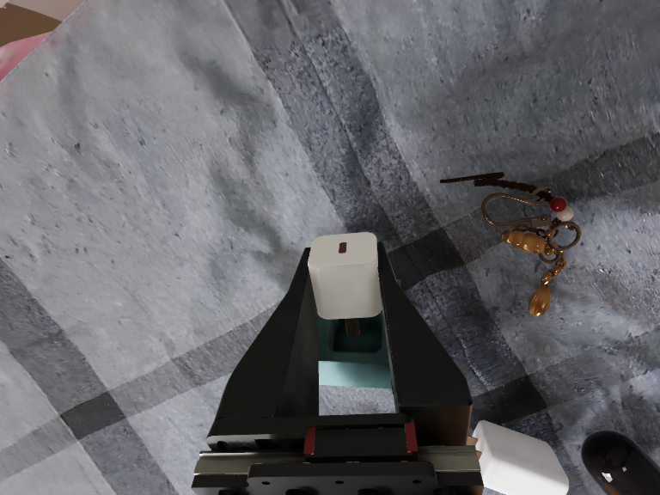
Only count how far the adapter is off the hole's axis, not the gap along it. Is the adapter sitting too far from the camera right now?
No

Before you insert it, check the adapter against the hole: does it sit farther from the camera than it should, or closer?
Closer

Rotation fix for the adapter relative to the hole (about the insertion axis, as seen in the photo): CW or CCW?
CW

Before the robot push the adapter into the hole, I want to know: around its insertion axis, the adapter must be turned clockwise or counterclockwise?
Clockwise

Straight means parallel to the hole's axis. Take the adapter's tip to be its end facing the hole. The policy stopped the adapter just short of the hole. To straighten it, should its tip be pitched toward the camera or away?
Its tip should be pitched away from the camera.

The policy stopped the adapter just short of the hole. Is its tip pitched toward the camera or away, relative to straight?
Its tip is pitched toward the camera.

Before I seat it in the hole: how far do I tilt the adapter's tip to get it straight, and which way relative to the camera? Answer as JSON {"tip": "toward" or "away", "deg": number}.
{"tip": "away", "deg": 14}
